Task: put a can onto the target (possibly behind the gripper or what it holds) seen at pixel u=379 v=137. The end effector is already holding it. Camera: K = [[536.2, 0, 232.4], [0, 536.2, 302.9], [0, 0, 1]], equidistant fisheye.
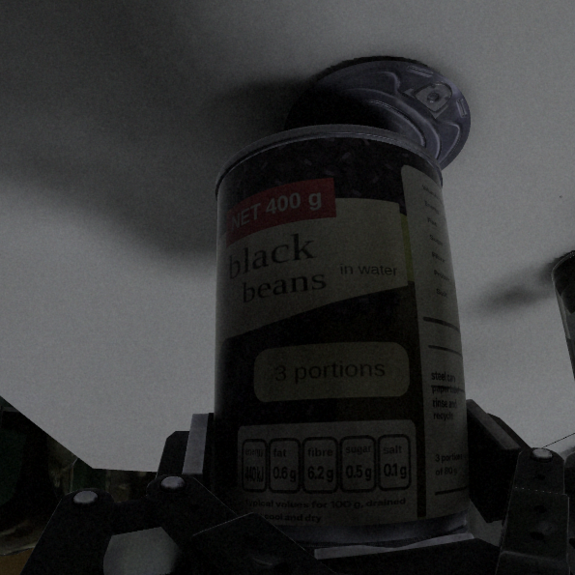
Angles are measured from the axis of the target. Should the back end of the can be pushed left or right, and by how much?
Right, 2°
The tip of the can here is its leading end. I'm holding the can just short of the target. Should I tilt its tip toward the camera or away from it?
Away from the camera.
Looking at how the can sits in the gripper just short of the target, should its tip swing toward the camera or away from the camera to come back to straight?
Its tip should swing 10° away from the camera.
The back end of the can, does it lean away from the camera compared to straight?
Yes
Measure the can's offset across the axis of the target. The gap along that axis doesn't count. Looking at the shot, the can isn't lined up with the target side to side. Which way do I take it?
Right
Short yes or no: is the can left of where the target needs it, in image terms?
Yes
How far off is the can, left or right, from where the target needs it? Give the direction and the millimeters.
20 mm left
